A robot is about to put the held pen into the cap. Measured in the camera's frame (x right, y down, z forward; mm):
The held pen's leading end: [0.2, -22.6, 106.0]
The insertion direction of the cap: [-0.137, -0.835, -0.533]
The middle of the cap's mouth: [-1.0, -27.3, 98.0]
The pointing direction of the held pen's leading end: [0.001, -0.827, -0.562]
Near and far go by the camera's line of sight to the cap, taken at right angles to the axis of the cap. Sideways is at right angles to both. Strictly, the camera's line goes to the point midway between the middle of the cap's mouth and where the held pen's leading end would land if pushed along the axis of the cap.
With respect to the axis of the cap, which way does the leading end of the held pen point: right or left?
right
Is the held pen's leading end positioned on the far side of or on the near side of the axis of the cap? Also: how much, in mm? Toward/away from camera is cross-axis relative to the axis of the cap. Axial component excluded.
far side, 4 mm
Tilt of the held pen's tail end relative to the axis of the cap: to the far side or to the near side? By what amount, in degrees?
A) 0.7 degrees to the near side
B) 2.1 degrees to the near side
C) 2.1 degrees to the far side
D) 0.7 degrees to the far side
C
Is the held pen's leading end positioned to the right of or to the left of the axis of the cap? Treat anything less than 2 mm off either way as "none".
none
